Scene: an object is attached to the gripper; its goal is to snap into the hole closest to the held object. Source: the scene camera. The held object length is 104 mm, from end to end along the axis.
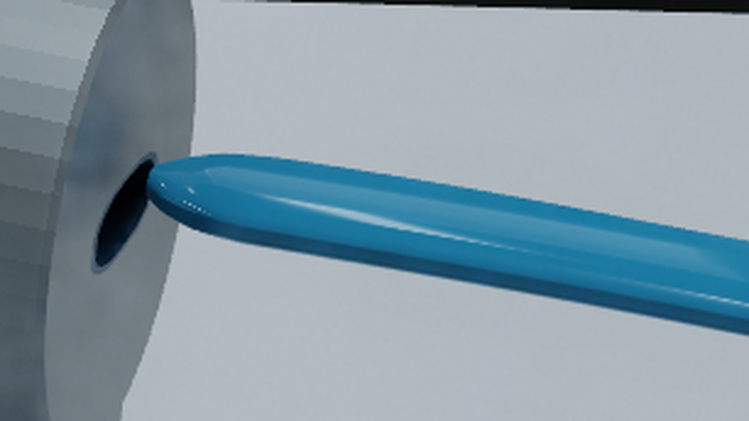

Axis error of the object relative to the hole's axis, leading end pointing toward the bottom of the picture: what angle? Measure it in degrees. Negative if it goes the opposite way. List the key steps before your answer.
Leading end at (152, 180)
30 mm back along its center line: (574, 256)
If it were straight, that would be at (573, 266)
The difference has a component of 10.2 px toward the top of the picture
At about 14.62 px/mm, that's 10.2 / 14.62 = 0.7 mm
Its tail end leans asin(0.7 / 30) = 1° that way, so its leading end points toward the bottom of the picture
Answer: 1
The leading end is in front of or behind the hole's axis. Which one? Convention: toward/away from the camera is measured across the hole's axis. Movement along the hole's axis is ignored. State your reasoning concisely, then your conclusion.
Leading end at (152, 180), hole at (125, 212)
Gap along the axis ≈ 2.5 mm
Pushed straight in, it lands at (117, 173)
Its miss has a component of 15.4 px toward the viewer
Scale that way ≈ 3.45 px/mm
Offset = 15.4 / 3.45 = 4.5 mm
Answer: In front
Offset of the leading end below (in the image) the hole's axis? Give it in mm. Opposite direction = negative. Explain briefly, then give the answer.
Leading end at (152, 180), hole at (125, 212)
Gap along the axis ≈ 2.5 mm
Pushed straight in, it lands at (117, 173)
Its miss has a component of 36.5 px toward the top of the picture
Scale that way ≈ 14.22 px/mm
Offset = 36.5 / 14.22 = 2.6 mm
Answer: -2.6
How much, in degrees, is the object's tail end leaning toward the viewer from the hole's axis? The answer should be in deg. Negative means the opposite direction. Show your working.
Leading end at (152, 180)
30 mm back along its center line: (574, 256)
If it were straight, that would be at (573, 266)
The difference has a component of 0.7 px toward the viewer
At about 1.22 px/mm, that's 0.7 / 1.22 = 0.6 mm
Its tail end leans asin(0.6 / 30) = 1° that way, so its leading end points away from the viewer
Answer: 1
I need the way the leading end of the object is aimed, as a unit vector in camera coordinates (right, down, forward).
[-0.98, -0.18, 0.11]
